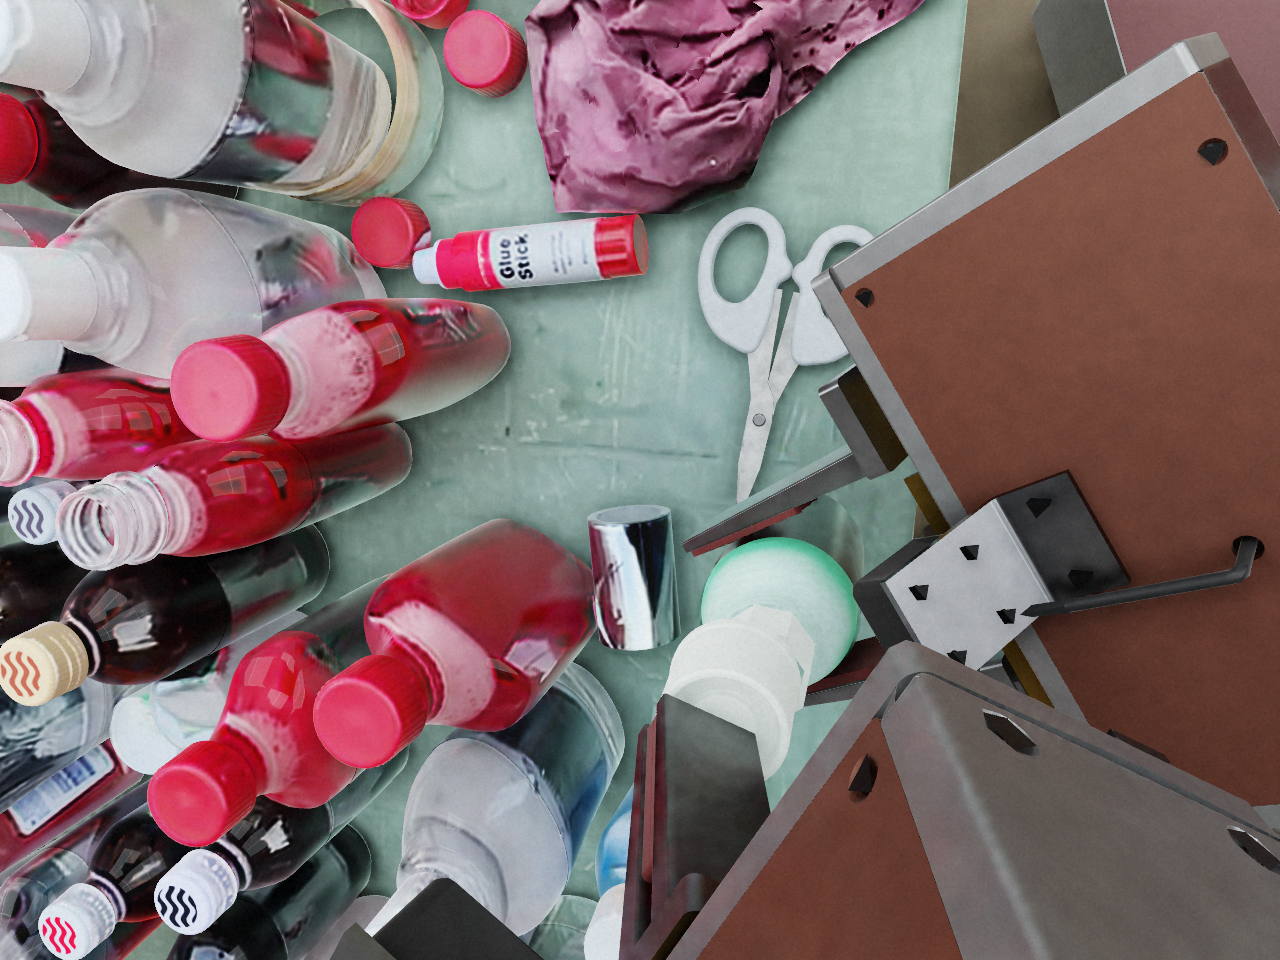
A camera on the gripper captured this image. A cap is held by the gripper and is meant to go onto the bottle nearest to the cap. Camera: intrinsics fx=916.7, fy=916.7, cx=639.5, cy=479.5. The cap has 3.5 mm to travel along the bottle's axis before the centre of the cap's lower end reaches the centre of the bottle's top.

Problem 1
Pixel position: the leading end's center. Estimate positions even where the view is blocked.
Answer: [735, 676]
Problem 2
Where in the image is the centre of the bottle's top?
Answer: [757, 677]
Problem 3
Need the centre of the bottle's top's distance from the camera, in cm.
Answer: 23.0 cm
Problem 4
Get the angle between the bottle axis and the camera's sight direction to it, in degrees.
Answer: 25 degrees
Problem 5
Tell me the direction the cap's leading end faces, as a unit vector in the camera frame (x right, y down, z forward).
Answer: [0.22, -0.26, 0.94]
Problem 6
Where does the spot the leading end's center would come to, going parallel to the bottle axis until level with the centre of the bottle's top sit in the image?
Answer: [737, 670]
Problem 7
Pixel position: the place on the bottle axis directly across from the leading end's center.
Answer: [755, 683]
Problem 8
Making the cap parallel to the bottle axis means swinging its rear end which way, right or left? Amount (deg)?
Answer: Left, 3 degrees
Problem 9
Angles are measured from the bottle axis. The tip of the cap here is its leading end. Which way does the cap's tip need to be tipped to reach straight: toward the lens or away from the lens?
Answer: Away from the lens, by 3°.
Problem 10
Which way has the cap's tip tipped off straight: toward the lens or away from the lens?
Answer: Toward the lens, by 3°.
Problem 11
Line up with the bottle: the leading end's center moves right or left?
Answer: Right
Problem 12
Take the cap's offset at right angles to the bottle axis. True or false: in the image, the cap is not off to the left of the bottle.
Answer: False
